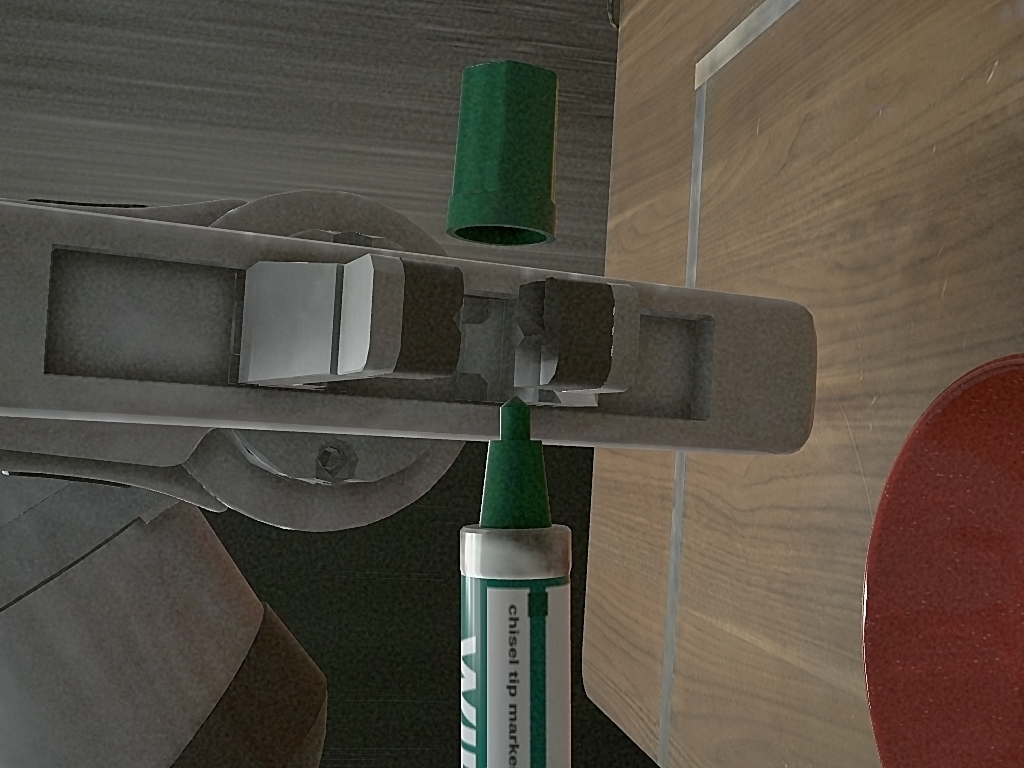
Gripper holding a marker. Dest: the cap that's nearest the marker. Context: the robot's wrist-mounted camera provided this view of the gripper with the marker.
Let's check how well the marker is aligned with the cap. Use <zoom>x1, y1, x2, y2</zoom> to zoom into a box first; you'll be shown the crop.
<zoom>250, 140, 710, 600</zoom>
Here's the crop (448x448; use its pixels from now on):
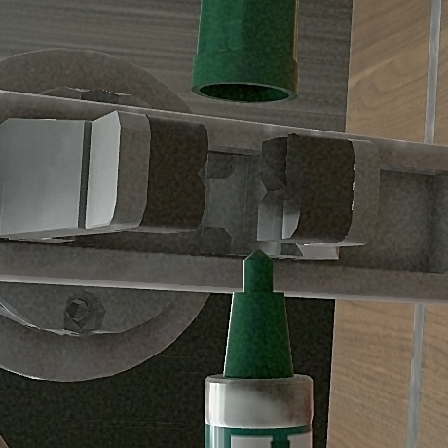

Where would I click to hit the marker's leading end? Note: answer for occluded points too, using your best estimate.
(258, 247)

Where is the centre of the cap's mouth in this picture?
(244, 93)

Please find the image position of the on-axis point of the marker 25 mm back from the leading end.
(258, 408)

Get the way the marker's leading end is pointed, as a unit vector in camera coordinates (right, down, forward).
[0.00, -1.00, 0.06]

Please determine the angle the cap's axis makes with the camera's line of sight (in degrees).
79 degrees

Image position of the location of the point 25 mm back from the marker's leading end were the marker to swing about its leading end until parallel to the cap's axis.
(248, 408)

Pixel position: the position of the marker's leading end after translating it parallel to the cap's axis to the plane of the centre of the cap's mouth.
(268, 84)

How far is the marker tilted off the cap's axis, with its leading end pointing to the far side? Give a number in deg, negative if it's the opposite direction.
0

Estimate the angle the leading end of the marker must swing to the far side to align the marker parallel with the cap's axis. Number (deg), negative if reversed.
0

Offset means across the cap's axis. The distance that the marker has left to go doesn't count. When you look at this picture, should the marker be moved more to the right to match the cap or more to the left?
left

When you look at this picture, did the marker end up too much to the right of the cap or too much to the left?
right

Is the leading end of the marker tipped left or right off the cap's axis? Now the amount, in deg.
Left, 4 degrees

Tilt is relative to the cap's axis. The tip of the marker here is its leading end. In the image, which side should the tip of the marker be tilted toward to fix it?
Right

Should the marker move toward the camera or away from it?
away
